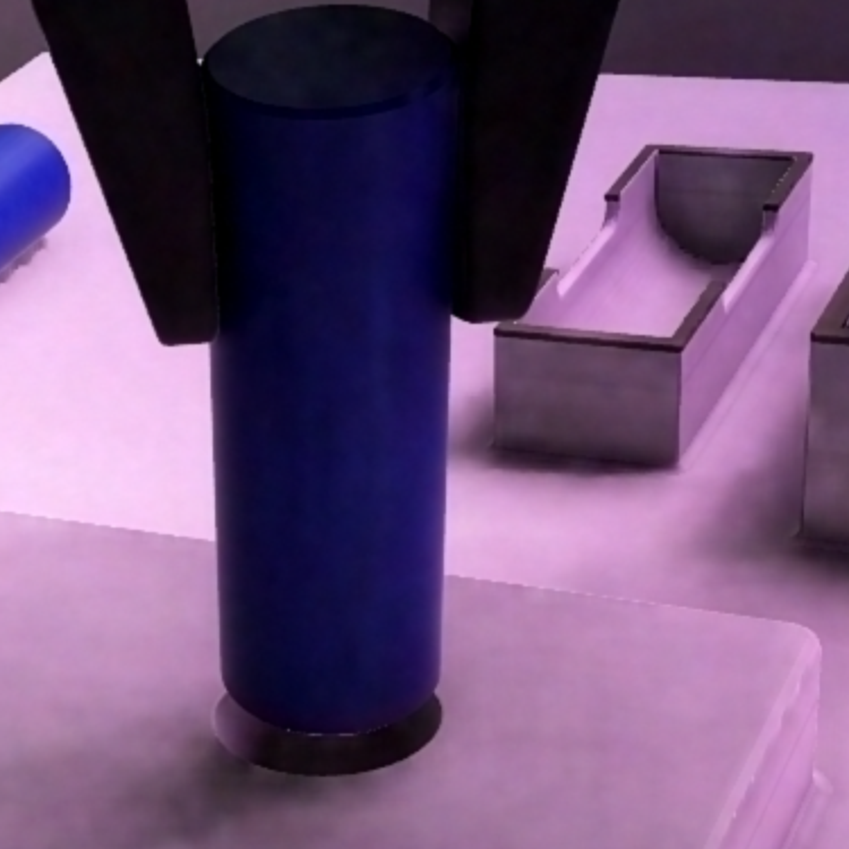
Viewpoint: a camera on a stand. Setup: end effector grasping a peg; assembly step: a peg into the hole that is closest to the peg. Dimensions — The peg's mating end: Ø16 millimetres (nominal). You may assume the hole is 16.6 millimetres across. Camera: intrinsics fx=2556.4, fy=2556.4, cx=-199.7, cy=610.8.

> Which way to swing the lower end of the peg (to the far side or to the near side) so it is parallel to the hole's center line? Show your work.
Lower end at [329, 671]
30 mm back along its center line: [327, 321]
If it were straight, that would be at [313, 294]
The difference has a component of 23.5 px to the near side
At about 5.72 px/mm, that's 23.5 / 5.72 = 4.1 mm
Its top leans asin(4.1 / 30) = 8° that way, so its lower end points to the far side
Answer: near side
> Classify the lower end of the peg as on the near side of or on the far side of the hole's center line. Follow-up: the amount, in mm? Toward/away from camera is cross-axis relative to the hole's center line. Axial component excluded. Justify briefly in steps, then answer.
Lower end at [329, 671], hole at [326, 713]
Gap along the axis ≈ 5.1 mm
Pushed straight in, it lands at [332, 730]
Its miss has a component of 16.4 px to the near side
Scale that way ≈ 6.98 px/mm
Offset = 16.4 / 6.98 = 2.3 mm
Answer: near side, 2.3 mm
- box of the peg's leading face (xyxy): [220, 606, 439, 740]
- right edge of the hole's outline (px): [440, 709]
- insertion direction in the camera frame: [0.14, 0.87, 0.47]
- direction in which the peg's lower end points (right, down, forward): [0.13, 0.80, 0.59]
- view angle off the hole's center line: 58°
